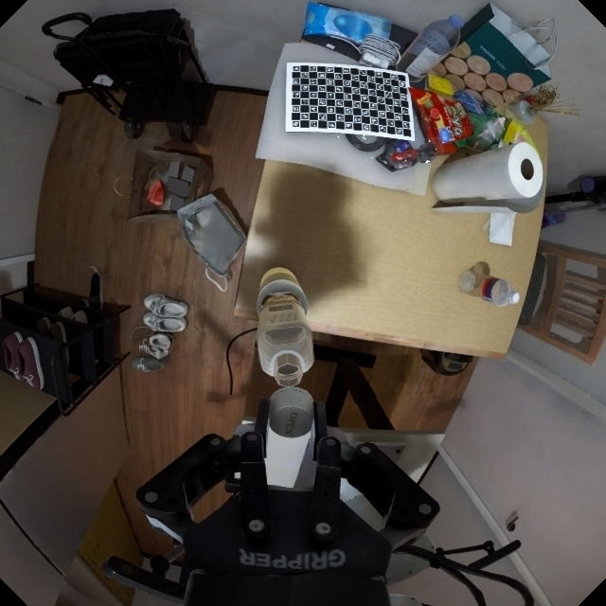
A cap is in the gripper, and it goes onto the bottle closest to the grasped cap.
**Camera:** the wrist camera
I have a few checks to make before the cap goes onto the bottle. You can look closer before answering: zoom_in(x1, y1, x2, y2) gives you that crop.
zoom_in(250, 320, 370, 440)
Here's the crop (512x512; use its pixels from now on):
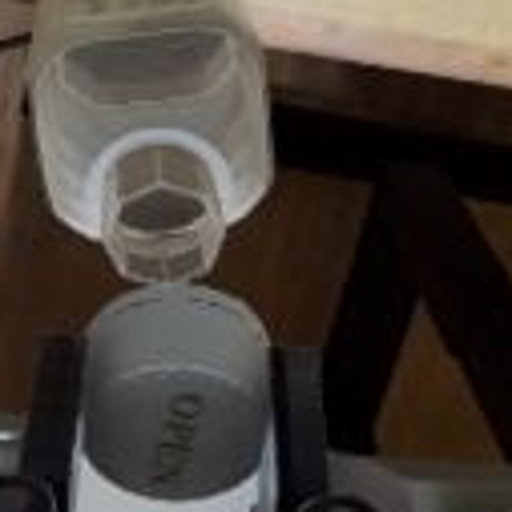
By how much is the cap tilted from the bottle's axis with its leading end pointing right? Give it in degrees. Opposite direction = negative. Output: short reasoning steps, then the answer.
Leading end at [176, 356]
20 mm back along its center line: [174, 437]
If it were straight, that would be at [184, 430]
The difference has a component of 10.6 px left
At about 6.62 px/mm, that's 10.6 / 6.62 = 1.6 mm
Its back end leans asin(1.6 / 20) = 5° that way, so its leading end points right
Final answer: 5
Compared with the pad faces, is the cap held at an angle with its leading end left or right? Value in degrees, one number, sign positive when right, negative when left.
0
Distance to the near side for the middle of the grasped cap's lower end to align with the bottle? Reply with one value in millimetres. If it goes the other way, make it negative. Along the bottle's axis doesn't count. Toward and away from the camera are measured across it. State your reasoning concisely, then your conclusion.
Leading end at [176, 356], bottle at [163, 236]
Gap along the axis ≈ 53.3 mm
Pushed straight on, it lands at [160, 208]
Its miss has a component of 28.3 px to the near side
Scale that way ≈ 4.23 px/mm
Offset = 28.3 / 4.23 = 6.7 mm
Final answer: -6.7
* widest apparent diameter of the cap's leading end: 188 px
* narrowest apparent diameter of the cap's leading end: 141 px
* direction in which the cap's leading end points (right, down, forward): [-0.02, -0.32, 0.95]
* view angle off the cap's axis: 39°
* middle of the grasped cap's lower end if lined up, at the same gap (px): [179, 388]
